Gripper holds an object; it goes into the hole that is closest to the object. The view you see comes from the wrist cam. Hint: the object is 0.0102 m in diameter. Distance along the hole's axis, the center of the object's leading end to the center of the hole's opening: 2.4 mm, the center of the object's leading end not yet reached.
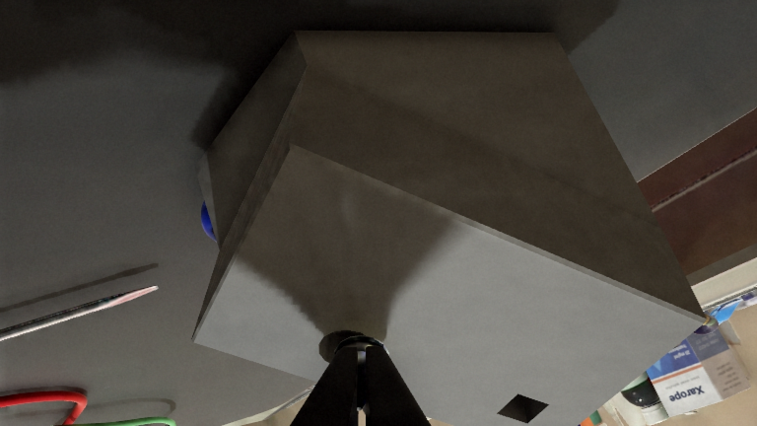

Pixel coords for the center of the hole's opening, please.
(347, 349)
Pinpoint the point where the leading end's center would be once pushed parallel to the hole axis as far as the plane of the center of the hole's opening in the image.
(362, 339)
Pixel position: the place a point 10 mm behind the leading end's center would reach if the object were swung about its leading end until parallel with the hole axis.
(359, 395)
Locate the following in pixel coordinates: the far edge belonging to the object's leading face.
(360, 366)
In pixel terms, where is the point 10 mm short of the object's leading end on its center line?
(359, 395)
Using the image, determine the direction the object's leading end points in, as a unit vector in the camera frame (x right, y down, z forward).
[0.02, -0.62, 0.78]
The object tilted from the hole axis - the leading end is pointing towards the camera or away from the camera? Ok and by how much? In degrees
0.1 deg away
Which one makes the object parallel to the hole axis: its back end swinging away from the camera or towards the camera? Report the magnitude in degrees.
0.1 deg away
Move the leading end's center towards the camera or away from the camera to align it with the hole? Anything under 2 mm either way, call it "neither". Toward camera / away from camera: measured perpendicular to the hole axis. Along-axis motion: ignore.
Away
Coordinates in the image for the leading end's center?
(361, 349)
